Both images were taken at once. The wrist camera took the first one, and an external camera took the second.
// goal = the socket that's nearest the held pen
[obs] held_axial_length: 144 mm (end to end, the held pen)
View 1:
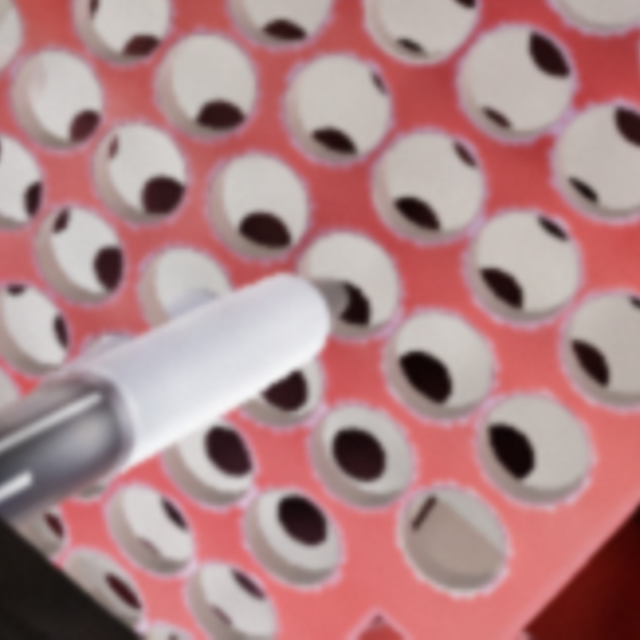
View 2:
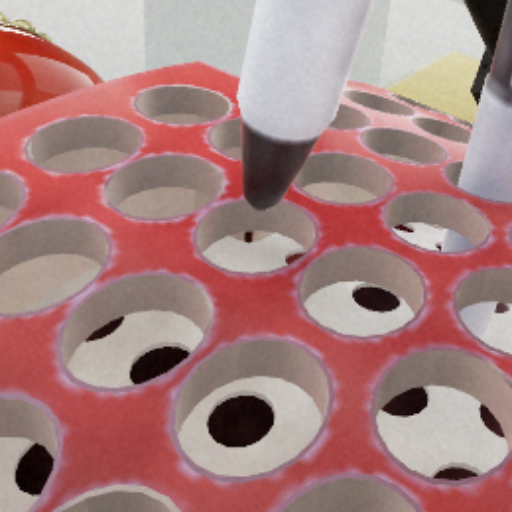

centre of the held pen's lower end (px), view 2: (260, 204)
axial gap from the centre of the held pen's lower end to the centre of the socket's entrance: 4 mm
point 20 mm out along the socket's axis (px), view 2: (268, 78)
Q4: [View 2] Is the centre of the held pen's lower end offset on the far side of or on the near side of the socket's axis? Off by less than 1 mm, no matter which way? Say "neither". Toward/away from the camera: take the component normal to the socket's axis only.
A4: neither
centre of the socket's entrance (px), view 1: (346, 284)
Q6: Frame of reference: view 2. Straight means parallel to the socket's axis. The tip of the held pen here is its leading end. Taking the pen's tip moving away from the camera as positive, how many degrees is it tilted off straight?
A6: 3°
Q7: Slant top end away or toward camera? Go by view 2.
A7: away
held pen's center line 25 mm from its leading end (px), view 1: (242, 342)
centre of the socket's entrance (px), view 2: (258, 234)
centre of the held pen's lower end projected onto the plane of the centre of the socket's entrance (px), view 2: (258, 235)
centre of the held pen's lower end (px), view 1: (336, 292)
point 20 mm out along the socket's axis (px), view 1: (299, 332)
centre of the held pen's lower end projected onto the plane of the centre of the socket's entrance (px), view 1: (346, 282)
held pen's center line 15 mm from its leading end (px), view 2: (290, 90)
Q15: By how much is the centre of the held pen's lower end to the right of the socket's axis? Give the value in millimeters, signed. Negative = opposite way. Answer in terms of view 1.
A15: 0
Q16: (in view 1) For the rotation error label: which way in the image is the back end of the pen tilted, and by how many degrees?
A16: Left, 9°
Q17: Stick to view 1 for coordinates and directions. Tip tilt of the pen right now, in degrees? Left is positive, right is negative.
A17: -9°
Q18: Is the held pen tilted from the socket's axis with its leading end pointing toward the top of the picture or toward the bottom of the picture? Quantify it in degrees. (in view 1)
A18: down, 2°
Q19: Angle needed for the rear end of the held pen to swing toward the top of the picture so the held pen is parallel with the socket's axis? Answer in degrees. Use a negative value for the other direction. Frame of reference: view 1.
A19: -2
